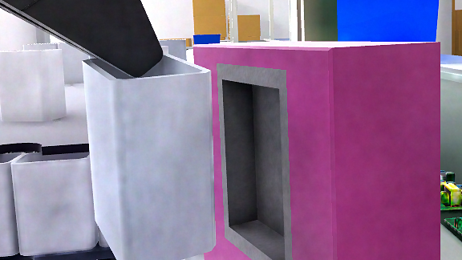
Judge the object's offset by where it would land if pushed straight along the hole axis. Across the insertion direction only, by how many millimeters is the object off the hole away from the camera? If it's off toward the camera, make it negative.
+3.8 mm
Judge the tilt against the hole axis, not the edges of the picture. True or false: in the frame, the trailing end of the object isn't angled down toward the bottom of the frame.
False
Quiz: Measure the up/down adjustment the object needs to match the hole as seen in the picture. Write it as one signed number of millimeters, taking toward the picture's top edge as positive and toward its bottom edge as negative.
-9.0 mm
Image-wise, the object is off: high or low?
High
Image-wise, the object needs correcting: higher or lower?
Lower
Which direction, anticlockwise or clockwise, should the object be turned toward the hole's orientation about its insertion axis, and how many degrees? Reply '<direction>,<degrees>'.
anticlockwise,6
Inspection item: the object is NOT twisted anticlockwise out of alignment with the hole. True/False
True
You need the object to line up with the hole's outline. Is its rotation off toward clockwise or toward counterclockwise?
It's off toward clockwise.
